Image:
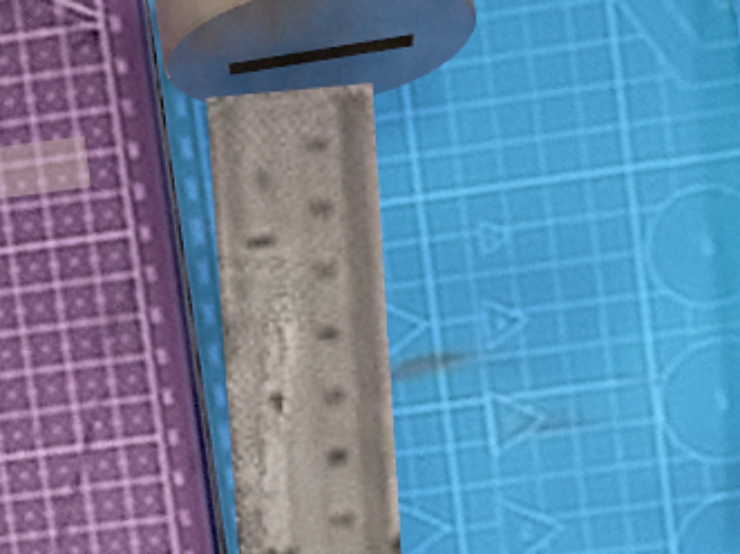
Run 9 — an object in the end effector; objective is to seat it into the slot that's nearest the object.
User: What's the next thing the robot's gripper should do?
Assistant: Tilt the object's back end 4 deg right, pivoting on its leading end. Shift the object 5.7 mm right and 1.8 mm to the far side. Then push it straight in.
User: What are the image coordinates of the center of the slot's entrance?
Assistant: [320, 54]
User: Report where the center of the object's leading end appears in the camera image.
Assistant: [289, 91]
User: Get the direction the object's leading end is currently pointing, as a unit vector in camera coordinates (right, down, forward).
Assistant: [-0.07, -1.00, -0.05]
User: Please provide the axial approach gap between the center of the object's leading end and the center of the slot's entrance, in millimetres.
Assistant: 5.6 mm
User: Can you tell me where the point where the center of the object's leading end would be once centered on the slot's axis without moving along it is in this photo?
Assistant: [325, 90]
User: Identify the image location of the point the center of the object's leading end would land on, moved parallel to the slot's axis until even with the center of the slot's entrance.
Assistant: [284, 56]
